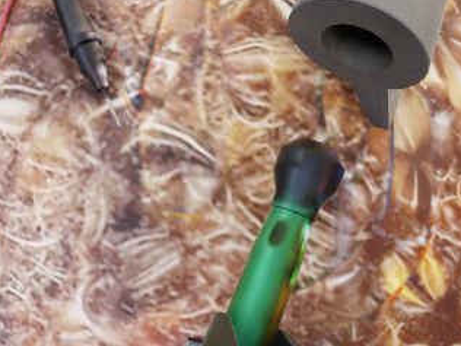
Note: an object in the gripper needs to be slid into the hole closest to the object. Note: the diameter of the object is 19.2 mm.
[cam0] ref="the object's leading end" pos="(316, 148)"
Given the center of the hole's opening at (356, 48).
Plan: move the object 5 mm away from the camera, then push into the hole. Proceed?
No. That move goes the wrong way. Move the object 5 mm toward the camera. Then push it straight in.
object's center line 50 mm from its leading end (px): (253, 316)
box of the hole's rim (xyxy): [320, 23, 393, 71]
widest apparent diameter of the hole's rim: 76 px
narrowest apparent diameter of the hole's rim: 40 px
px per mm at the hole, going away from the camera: 1.8
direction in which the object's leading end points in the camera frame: [0.35, -0.94, -0.04]
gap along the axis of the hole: 33 mm
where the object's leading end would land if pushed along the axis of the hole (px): (354, 57)
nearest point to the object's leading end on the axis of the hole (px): (317, 143)
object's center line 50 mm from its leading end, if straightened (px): (248, 313)
